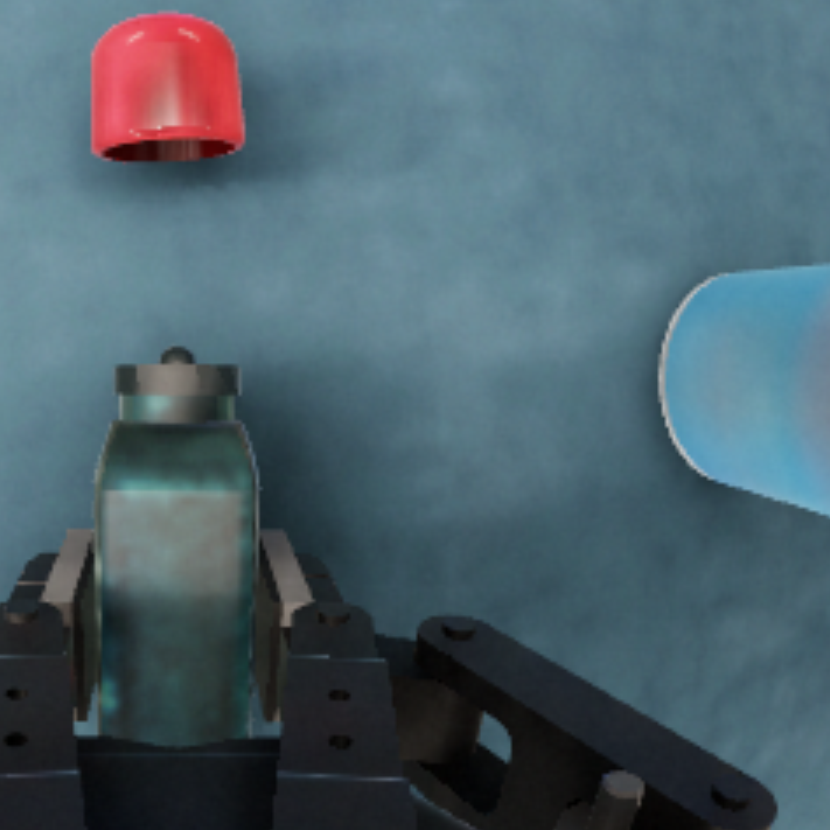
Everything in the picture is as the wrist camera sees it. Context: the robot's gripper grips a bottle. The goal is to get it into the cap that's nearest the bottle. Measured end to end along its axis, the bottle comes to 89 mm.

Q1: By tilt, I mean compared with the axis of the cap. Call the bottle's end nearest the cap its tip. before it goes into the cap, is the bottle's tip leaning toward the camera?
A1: no
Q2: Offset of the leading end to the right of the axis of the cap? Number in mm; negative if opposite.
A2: -0.1
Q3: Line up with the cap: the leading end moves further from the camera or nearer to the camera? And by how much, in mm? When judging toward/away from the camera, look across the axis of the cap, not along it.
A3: Can't tell exactly from this view: probably between 2.0 mm nearer and 14.0 mm further. I'd look again from closer, or from another side.
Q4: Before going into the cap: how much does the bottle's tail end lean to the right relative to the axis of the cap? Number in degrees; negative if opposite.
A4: -3.1
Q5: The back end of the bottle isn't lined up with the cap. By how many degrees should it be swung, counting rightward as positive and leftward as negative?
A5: +3.1°
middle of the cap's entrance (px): (168, 150)
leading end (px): (177, 345)
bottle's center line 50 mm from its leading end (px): (175, 610)
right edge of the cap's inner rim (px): (235, 148)
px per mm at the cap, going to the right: 5.4
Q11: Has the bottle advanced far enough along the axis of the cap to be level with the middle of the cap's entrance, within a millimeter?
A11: no
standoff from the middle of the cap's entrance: 36.7 mm
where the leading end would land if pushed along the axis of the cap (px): (167, 147)
